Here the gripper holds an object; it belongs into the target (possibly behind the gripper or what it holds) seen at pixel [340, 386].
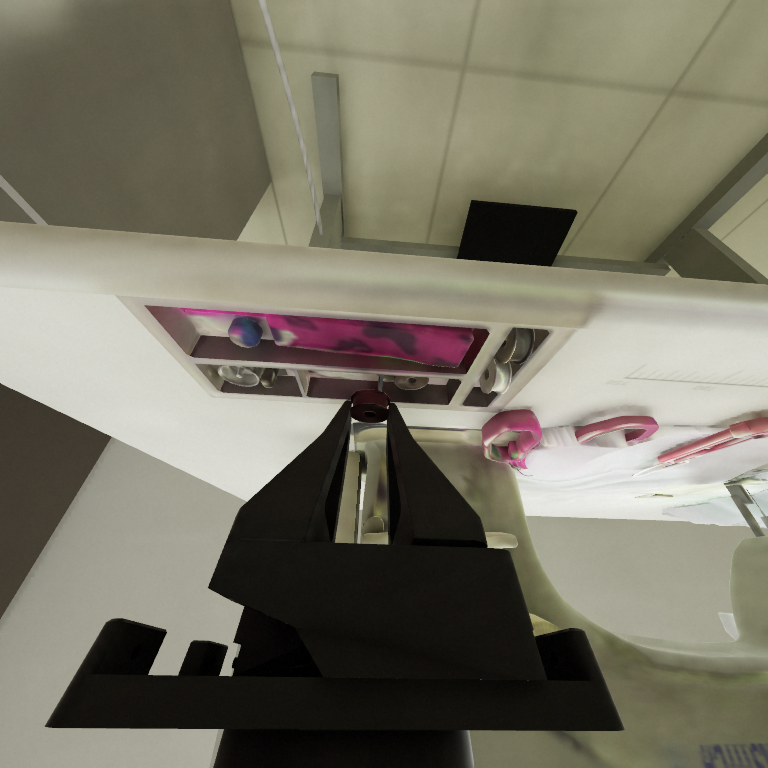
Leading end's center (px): (370, 399)
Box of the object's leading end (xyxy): [350, 389, 390, 409]
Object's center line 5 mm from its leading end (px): (370, 408)
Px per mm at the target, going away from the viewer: 0.9
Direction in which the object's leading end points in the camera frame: [0.04, -0.83, 0.56]
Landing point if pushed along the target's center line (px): (371, 379)
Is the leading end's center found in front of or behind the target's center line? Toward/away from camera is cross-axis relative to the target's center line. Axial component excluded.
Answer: In front
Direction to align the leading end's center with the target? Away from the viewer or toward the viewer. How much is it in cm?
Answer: Away, 1.1 cm
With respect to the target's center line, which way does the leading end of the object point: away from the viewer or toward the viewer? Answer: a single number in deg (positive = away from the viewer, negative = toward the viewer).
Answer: +1.0
